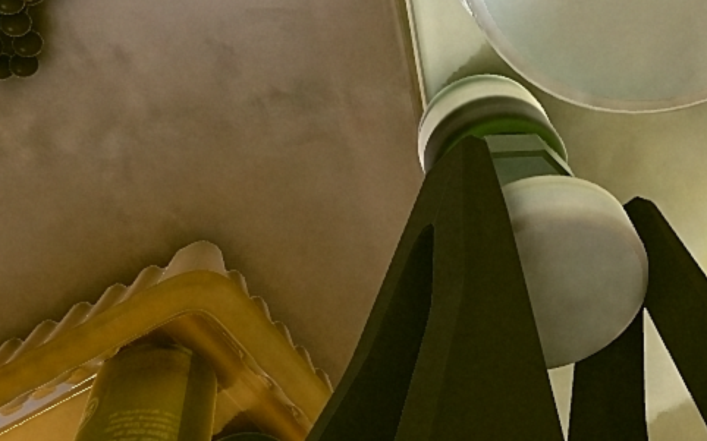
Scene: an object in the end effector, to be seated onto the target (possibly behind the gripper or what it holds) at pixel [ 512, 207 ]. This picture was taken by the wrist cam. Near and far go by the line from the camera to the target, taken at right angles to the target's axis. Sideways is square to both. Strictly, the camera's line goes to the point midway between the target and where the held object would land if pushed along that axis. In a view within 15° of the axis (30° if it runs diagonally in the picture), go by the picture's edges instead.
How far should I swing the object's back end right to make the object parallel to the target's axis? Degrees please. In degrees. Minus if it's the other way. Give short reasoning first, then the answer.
Leading end at (535, 256)
10 mm back along its center line: (552, 302)
If it were straight, that would be at (554, 299)
The difference has a component of 2.6 px left
At about 6.61 px/mm, that's 2.6 / 6.61 = 0.4 mm
Its back end leans asin(0.4 / 10) = 2° that way, so its leading end points right
Answer: +2

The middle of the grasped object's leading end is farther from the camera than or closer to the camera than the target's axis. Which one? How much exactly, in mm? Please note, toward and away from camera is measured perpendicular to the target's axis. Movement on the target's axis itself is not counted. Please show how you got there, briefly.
Leading end at (535, 256), target at (512, 207)
Gap along the axis ≈ 23.5 mm
Pushed straight on, it lands at (500, 176)
Its miss has a component of 32.7 px closer to the camera
Scale that way ≈ 4.22 px/mm
Offset = 32.7 / 4.22 = 7.7 mm
Answer: Closer, 7.7 mm

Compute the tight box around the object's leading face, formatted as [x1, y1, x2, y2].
[436, 174, 631, 331]
